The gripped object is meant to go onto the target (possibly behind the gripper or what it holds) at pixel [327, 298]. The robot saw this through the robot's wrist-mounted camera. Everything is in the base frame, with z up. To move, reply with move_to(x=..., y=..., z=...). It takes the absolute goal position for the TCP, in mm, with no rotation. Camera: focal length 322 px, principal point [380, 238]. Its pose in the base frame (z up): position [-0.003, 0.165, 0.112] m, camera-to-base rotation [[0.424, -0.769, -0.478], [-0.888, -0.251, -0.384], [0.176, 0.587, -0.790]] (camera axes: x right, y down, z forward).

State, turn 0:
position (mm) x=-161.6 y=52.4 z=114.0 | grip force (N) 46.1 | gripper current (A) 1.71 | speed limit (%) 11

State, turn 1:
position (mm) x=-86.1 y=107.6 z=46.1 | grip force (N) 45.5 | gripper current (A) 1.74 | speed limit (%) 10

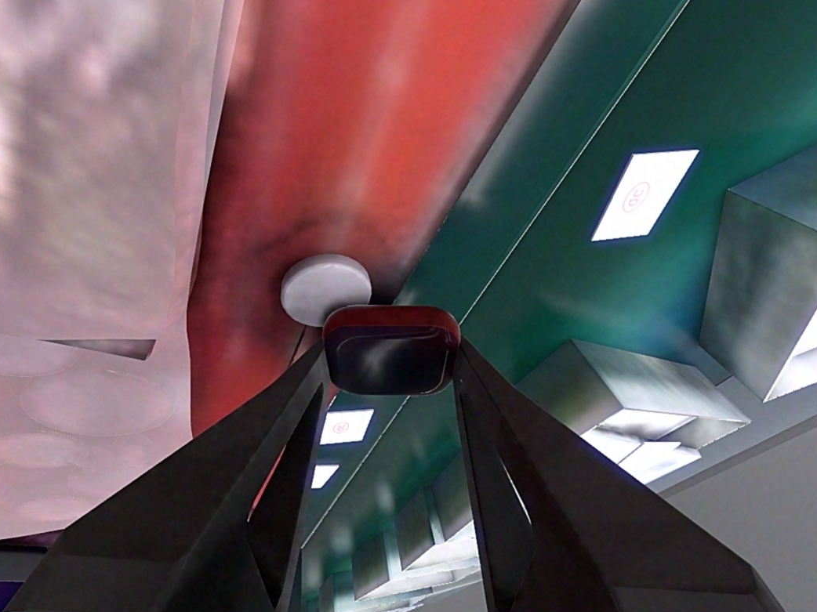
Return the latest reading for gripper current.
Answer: 1.74 A
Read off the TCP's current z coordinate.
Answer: 46.1
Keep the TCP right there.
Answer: move_to(x=-86.1, y=107.6, z=46.1)
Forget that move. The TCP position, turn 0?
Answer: x=-161.6 y=52.4 z=114.0
